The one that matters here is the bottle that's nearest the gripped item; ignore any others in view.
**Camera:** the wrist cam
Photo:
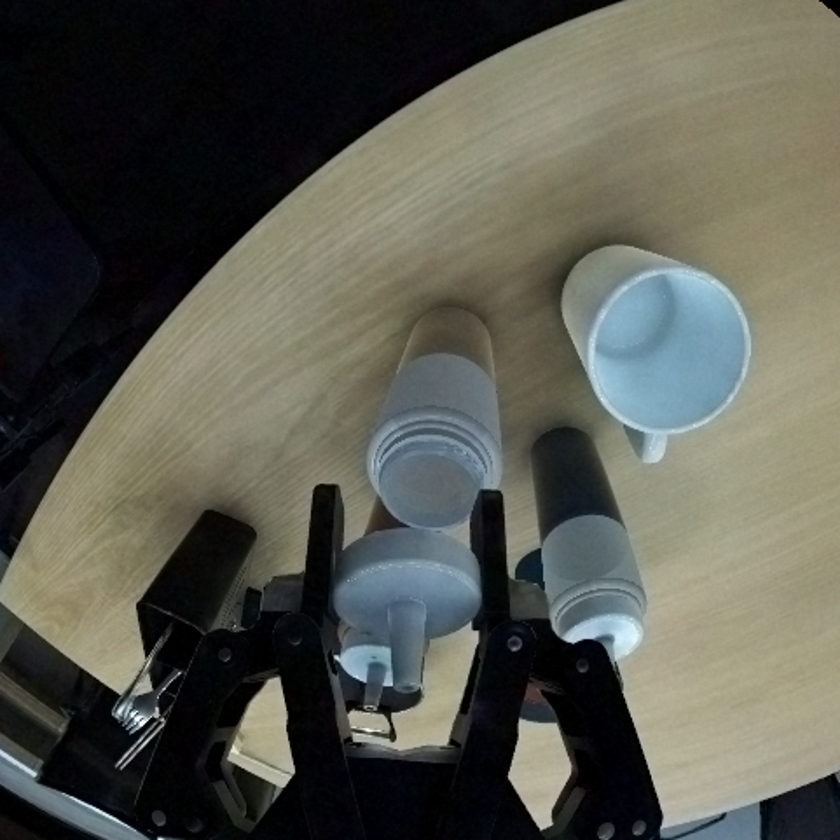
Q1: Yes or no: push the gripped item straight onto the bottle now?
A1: No. Tilt the gripped item's back end 7 deg left and 6 deg to the near side, pivoting on its leading end. Move the gripped item 3.0 mm right and 2.5 mm to the near side. Then push it straight on.
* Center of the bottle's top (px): (430, 493)
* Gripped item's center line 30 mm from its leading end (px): (406, 675)
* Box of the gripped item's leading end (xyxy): [334, 527, 479, 612]
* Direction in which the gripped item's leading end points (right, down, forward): [0.01, -0.75, 0.66]
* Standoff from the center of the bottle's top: 35.1 mm
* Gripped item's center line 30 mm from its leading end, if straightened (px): (391, 667)
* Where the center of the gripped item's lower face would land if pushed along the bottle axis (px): (420, 497)
